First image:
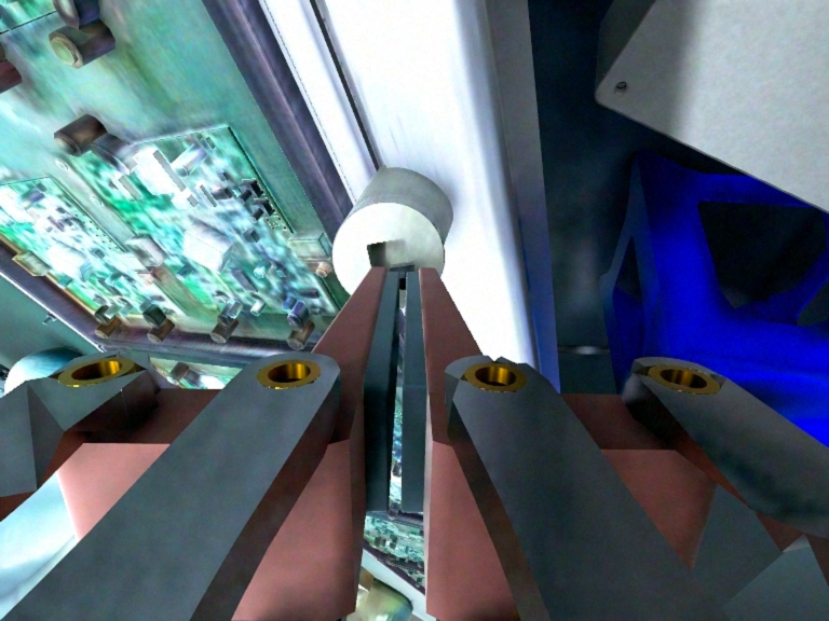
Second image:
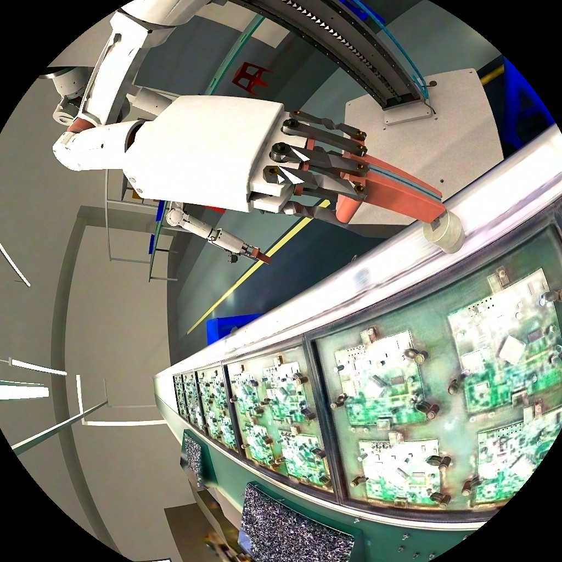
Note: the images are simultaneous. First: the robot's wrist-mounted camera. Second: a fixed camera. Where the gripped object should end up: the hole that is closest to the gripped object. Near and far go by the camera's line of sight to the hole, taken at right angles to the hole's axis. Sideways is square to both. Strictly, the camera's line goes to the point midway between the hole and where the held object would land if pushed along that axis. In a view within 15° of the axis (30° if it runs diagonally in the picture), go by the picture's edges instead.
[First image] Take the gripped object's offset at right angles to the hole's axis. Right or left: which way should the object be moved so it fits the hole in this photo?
left
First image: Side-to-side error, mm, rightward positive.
4.4 mm
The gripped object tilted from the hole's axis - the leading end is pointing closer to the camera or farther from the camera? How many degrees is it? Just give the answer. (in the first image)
farther, 2 degrees
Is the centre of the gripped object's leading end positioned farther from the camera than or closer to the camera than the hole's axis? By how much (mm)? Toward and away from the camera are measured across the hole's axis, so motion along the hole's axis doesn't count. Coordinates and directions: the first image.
farther, 2.8 mm
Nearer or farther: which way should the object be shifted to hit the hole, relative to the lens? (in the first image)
Nearer
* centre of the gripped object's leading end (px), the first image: (403,272)
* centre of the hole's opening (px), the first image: (388,259)
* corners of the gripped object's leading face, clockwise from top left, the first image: (390,264), (414,260), (417,279), (393,283)
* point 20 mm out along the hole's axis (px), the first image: (384,284)
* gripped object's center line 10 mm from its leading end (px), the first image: (403,283)
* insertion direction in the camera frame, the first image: [-0.01, -0.40, 0.92]
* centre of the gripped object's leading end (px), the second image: (436,216)
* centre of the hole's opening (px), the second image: (435,223)
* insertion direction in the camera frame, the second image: [0.96, 0.26, 0.09]
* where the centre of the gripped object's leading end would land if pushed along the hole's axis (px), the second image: (437,217)
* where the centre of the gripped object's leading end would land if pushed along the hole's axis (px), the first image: (403,270)
